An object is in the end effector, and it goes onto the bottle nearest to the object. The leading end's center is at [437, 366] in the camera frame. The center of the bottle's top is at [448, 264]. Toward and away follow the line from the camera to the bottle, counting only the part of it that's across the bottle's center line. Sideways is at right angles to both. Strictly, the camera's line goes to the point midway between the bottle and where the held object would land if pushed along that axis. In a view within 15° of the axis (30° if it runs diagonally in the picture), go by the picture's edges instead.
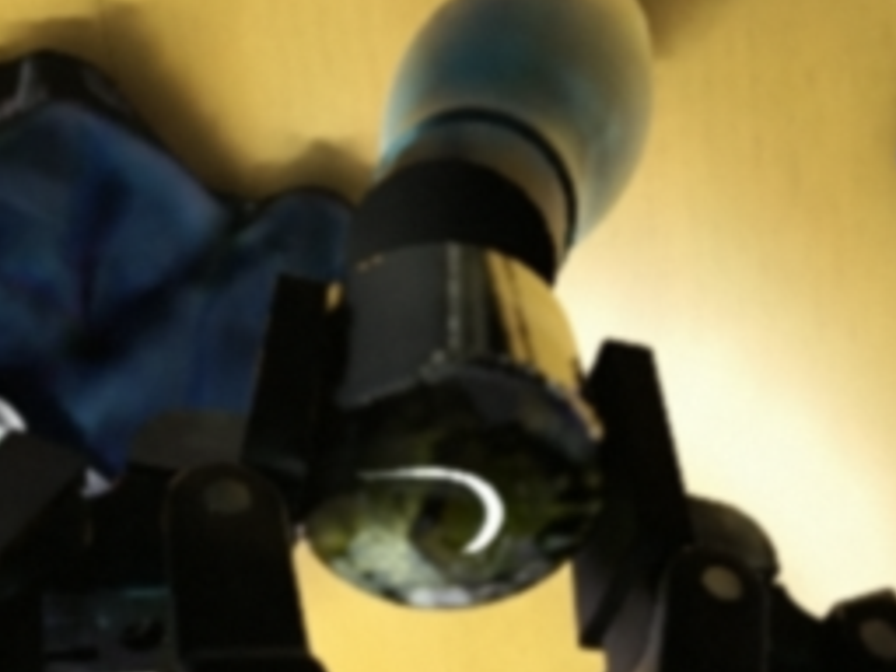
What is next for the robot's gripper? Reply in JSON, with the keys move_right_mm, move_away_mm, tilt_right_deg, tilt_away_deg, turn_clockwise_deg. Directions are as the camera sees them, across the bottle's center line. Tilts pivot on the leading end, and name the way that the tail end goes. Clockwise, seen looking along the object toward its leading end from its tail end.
{"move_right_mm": -4.5, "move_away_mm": -6.6, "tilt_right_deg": -15, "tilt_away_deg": -3, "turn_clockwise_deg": 0}
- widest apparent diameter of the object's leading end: 278 px
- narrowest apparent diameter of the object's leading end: 234 px
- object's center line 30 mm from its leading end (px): [453, 502]
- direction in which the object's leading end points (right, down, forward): [-0.05, -0.56, 0.82]
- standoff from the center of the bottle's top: 21.3 mm
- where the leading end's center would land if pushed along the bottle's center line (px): [459, 312]
